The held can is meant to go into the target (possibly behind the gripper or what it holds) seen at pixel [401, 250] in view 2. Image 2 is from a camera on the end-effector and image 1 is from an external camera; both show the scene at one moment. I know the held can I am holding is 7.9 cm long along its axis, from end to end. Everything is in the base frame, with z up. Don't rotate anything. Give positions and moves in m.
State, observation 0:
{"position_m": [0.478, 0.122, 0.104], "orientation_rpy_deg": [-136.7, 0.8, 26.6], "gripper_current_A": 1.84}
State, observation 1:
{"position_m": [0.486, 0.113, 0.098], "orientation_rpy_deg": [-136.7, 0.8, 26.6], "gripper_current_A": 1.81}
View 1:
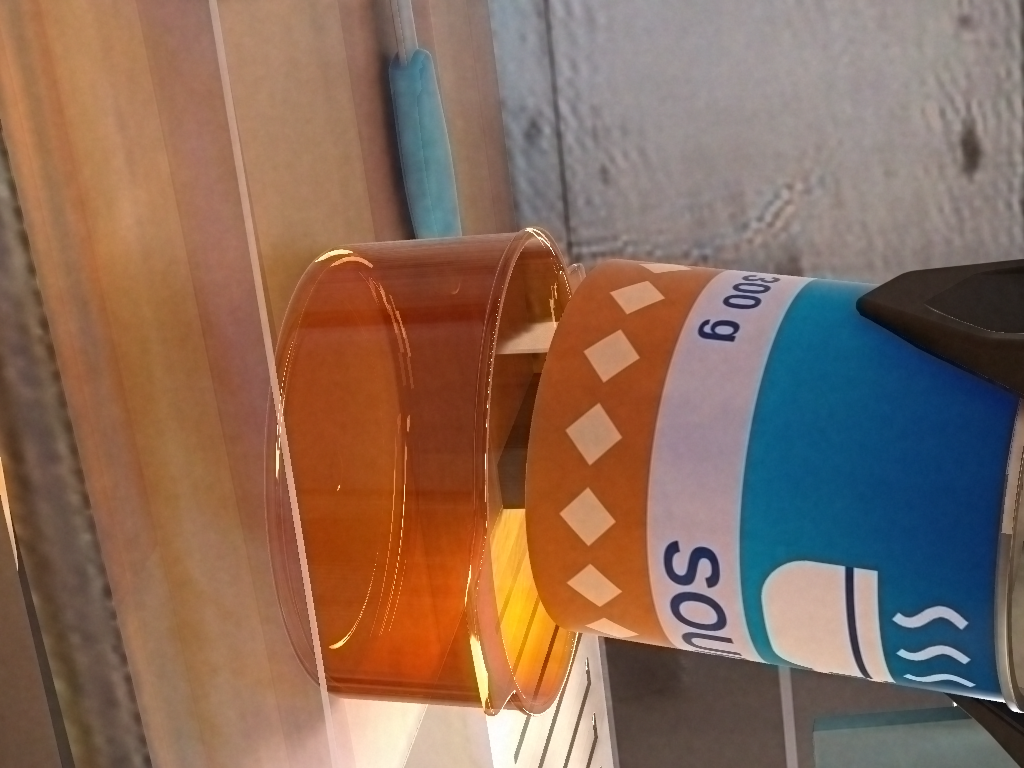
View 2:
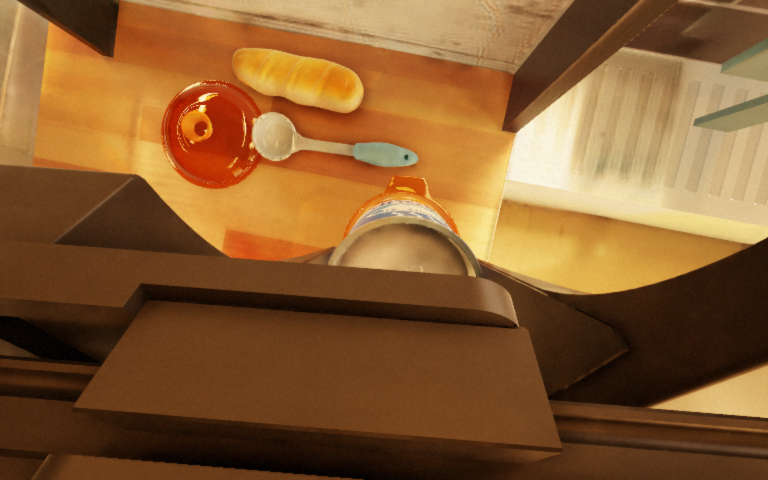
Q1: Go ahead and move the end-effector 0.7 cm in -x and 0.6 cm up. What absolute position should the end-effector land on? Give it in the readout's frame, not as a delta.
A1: [0.479, 0.113, 0.104]
